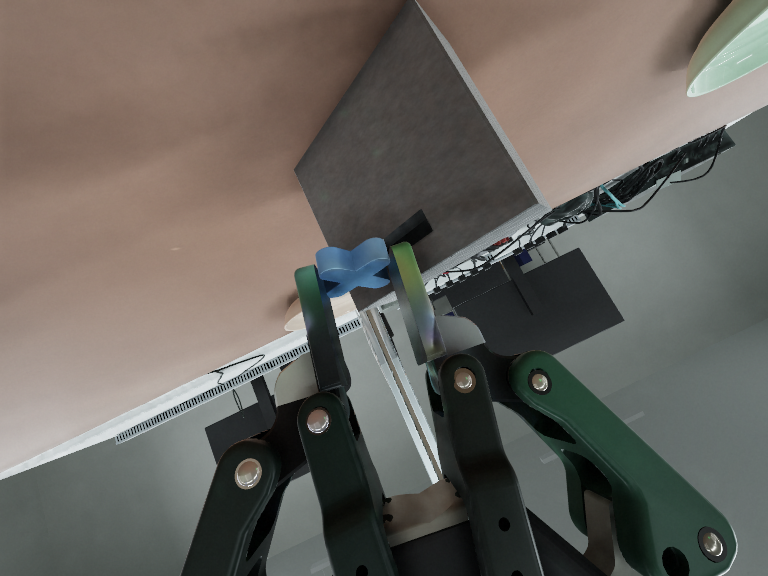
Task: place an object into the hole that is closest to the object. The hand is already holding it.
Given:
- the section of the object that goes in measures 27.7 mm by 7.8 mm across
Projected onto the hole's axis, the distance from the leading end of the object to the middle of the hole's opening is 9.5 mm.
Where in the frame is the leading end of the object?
(384,275)

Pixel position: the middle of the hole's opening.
(399,240)

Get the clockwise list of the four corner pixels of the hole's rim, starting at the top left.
(370,249), (421,208), (433,230), (380,268)

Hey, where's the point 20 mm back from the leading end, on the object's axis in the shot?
(343,268)

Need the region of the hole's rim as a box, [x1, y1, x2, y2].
[370, 208, 433, 268]

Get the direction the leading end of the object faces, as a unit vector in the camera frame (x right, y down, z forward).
[0.68, 0.09, 0.73]

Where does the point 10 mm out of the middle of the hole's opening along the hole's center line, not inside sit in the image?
(384,241)

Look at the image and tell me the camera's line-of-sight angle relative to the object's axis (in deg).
43.5

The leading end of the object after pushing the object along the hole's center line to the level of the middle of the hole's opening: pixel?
(398,273)

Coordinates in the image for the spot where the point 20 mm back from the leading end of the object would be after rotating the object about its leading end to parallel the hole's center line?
(347,283)

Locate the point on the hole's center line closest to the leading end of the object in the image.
(384,241)

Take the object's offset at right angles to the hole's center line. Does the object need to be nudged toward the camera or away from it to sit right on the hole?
Toward it

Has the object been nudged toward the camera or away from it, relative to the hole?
Away from it

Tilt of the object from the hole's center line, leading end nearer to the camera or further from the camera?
nearer

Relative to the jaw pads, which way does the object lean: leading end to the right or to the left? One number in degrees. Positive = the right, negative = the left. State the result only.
44.6

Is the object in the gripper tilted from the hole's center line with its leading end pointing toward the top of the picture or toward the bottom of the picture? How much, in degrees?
14.1 deg down

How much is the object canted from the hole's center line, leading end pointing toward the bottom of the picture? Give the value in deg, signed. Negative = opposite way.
14.1
